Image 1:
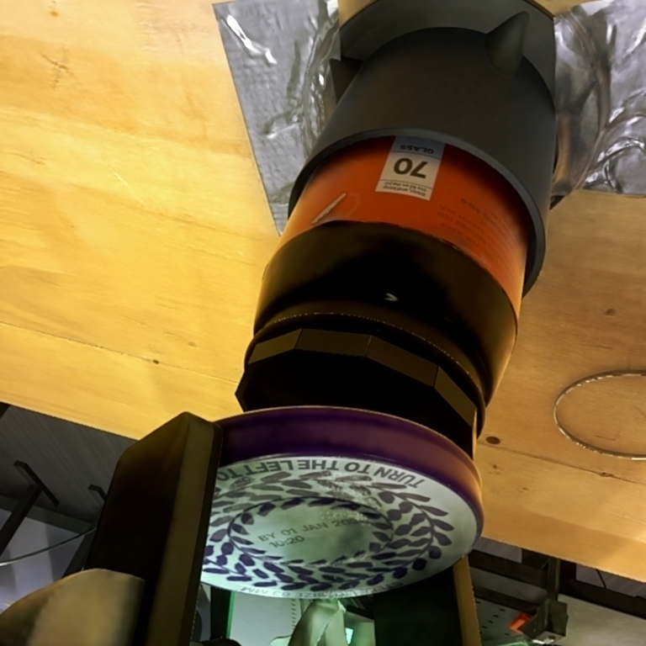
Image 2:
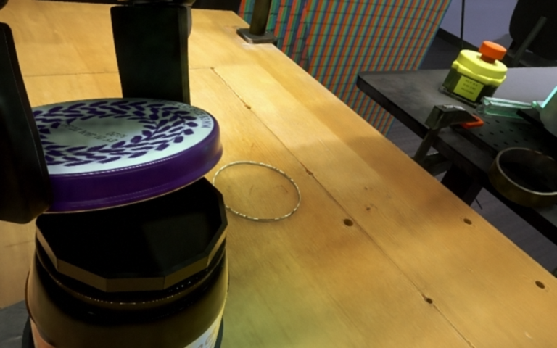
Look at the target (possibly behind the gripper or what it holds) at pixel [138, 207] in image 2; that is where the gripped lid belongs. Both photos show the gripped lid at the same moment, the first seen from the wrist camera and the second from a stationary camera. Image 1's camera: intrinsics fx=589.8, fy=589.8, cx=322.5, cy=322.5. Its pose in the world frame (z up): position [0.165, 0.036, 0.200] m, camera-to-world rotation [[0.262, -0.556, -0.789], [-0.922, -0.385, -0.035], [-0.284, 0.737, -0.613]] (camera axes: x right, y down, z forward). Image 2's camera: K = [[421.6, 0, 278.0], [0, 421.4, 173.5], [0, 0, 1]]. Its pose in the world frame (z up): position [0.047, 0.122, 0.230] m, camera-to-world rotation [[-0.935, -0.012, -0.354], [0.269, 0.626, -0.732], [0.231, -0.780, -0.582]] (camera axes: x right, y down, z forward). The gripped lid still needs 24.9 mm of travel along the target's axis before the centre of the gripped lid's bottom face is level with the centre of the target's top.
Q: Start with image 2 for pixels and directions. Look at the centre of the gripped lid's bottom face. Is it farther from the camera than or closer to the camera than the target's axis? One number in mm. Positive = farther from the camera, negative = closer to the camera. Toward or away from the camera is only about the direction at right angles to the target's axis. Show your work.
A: Image 2: leading end at (101, 154), target at (138, 207)
Image 1: leading end at (310, 501), target at (350, 428)
Let g be the gap along the axis, d the offset away from image 2's camera, and s the offset to the right in image 2
s ≈ -10.9 mm
In image 2 it looks 14.2 mm out along the axis: 0.73 g + 0.68 d + 0.03 s = 14.2
In image 1 it looks -3.4 mm across the axis (right is positive): 0.98 d - 0.17 s = -3.4
Solving: g = 24.9 mm, d = -5.4 mm
So: -5.4
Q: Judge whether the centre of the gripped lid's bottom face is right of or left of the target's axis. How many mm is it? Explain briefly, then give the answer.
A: Leading end at (101, 154), target at (138, 207)
Gap along the axis ≈ 24.9 mm
Pushed straight on, it lands at (102, 219)
Its miss has a component of 36.1 px left
Scale that way ≈ 3.32 px/mm
Offset = 36.1 / 3.32 = 10.9 mm
So: left, 10.9 mm
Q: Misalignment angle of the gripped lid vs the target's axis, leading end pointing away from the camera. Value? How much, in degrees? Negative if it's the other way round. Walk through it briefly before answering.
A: Leading end at (101, 154)
10 mm back along its center line: (95, 120)
If it were straight, that would be at (100, 124)
The difference has a component of 5.4 px farther from the camera
At about 2.02 px/mm, that's 5.4 / 2.02 = 2.7 mm
Its rear end leans asin(2.7 / 10) = 16° that way, so its leading end points closer to the camera
So: -16
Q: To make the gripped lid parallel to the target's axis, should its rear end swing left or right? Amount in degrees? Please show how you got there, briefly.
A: Leading end at (101, 154)
10 mm back along its center line: (95, 120)
If it were straight, that would be at (100, 124)
The difference has a component of 5.5 px left
At about 4.08 px/mm, that's 5.5 / 4.08 = 1.3 mm
Its rear end leans asin(1.3 / 10) = 7° that way, so its leading end points right
So: right, 7°
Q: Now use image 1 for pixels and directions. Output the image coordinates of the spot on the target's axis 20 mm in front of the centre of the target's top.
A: (327, 505)
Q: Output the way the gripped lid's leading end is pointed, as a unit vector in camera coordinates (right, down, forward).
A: [-0.01, -0.73, 0.68]
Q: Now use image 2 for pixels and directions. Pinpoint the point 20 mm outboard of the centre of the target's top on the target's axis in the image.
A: (141, 158)
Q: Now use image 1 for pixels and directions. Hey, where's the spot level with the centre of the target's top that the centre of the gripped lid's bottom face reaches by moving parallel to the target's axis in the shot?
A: (343, 400)
